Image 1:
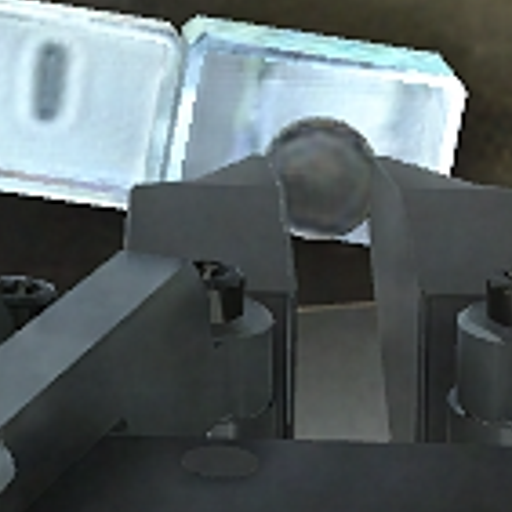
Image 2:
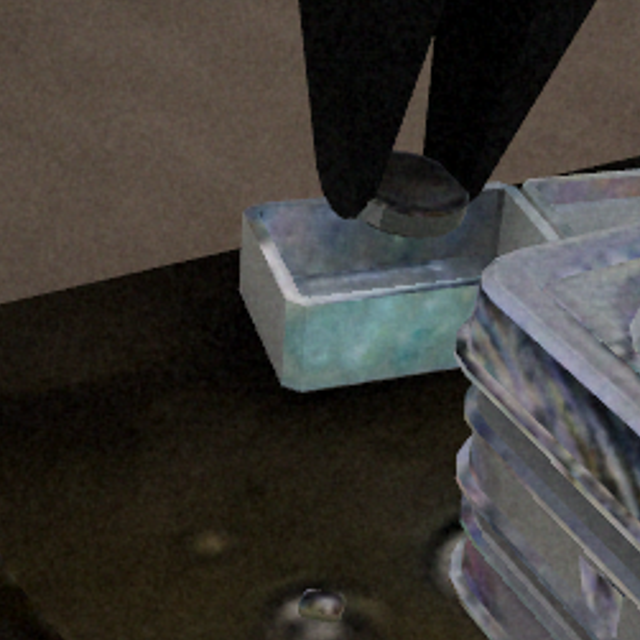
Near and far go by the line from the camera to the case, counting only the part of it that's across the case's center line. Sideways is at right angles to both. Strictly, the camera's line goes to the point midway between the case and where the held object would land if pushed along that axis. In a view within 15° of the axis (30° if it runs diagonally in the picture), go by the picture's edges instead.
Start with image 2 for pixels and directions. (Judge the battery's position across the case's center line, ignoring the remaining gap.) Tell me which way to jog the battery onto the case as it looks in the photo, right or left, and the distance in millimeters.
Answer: Right, 1 millimeter

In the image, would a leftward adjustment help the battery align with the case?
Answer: No

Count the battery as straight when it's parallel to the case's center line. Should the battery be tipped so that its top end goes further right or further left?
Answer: left

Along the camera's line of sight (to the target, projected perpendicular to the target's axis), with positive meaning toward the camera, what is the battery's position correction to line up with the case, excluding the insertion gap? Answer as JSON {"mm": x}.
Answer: {"mm": 2}
